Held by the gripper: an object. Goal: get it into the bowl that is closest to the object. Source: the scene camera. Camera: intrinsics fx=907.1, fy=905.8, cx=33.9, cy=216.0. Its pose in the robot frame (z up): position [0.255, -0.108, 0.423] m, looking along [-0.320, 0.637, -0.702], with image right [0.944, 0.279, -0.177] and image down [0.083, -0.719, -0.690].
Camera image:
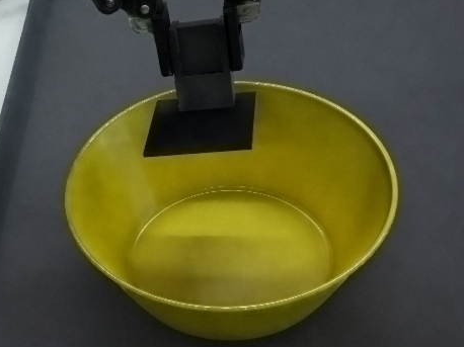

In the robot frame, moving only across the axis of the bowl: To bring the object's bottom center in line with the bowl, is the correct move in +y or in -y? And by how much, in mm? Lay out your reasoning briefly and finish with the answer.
Move right ≈ 10.8 mm, along [0.98, 0.18, 0.00]
Move away from the camera ≈ -30.8 mm, along [-0.18, 0.98, 0.00]
y: 10.8 × 0.18 + -30.8 × 0.98 = -28.2 mm
So: 28.2 mm -y

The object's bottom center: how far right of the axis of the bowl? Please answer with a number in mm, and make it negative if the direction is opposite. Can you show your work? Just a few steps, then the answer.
Bottom at (202, 129), bowl at (224, 181)
Gap along the axis ≈ 11.8 mm
Pushed straight in, it lands at (203, 145)
Its miss has a component of 19.6 px left
Scale that way ≈ 1.82 px/mm
Offset = 19.6 / 1.82 = 10.8 mm
So: -10.8

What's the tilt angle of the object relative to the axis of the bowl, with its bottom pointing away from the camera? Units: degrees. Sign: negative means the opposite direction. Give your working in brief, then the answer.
If it were straight, the object would be seen about 49° from end-on
It's seen about 66° from end-on
Its upper end leans 66 - 49 = 17° away from the camera, so its bottom points toward the camera
So: -17

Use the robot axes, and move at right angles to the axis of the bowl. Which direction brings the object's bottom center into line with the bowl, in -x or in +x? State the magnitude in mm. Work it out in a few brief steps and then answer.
Move right ≈ 10.8 mm, along [0.98, 0.18, 0.00]
Move away from the camera ≈ -30.8 mm, along [-0.18, 0.98, 0.00]
x: 10.8 × 0.98 + -30.8 × -0.18 = 16.1 mm
So: 16.1 mm +x

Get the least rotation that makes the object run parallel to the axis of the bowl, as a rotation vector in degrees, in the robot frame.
[16, 7, 0]

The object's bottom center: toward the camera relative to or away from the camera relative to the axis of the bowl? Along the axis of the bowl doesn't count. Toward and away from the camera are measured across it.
away

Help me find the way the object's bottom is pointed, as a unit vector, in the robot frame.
[0.12, -0.27, -0.96]

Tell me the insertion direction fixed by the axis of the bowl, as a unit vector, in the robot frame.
[0.00, 0.00, -1.00]

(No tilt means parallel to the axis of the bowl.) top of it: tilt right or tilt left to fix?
right

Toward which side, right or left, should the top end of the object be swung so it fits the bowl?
right
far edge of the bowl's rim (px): (218, 83)
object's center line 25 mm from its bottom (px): (196, 88)
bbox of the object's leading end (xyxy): [143, 103, 257, 157]
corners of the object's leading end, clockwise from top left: (158, 112), (257, 103), (252, 149), (143, 157)
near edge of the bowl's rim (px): (232, 306)
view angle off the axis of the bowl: 46°
